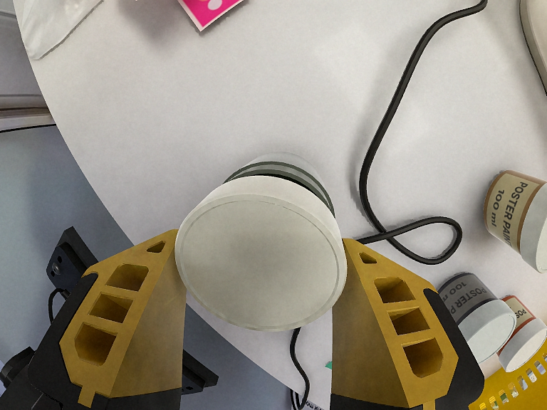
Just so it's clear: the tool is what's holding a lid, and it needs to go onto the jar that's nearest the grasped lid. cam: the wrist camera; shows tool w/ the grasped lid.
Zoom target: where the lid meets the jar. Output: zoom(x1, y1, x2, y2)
zoom(100, 90, 360, 350)
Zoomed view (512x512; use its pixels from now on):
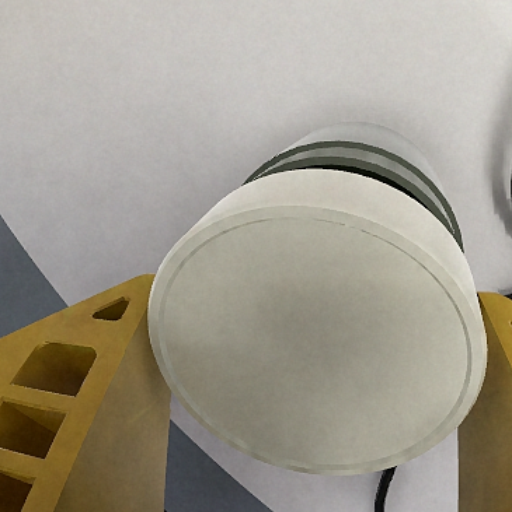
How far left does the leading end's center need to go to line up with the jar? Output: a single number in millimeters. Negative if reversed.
-0.1
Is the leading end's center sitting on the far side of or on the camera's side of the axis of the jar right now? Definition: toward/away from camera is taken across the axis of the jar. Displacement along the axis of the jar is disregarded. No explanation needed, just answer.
far side
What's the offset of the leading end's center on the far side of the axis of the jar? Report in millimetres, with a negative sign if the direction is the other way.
4.0
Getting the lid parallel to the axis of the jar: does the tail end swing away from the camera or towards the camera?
towards
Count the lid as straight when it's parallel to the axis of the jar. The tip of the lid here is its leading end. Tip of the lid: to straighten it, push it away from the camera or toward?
Away
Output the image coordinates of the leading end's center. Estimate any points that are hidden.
[322, 316]
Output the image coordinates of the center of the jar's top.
[331, 288]
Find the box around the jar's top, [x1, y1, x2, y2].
[206, 156, 464, 393]
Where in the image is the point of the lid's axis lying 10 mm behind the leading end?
[312, 349]
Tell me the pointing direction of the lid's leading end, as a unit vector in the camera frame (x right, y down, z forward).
[0.13, -0.38, 0.92]
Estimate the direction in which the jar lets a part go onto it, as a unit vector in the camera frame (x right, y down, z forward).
[0.10, -0.30, 0.95]
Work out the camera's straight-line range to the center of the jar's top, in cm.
8.8 cm
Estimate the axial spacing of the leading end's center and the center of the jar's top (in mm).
3.9
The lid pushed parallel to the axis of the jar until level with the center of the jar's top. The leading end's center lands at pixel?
[325, 306]
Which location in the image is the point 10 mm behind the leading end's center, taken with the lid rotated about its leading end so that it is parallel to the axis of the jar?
[314, 345]
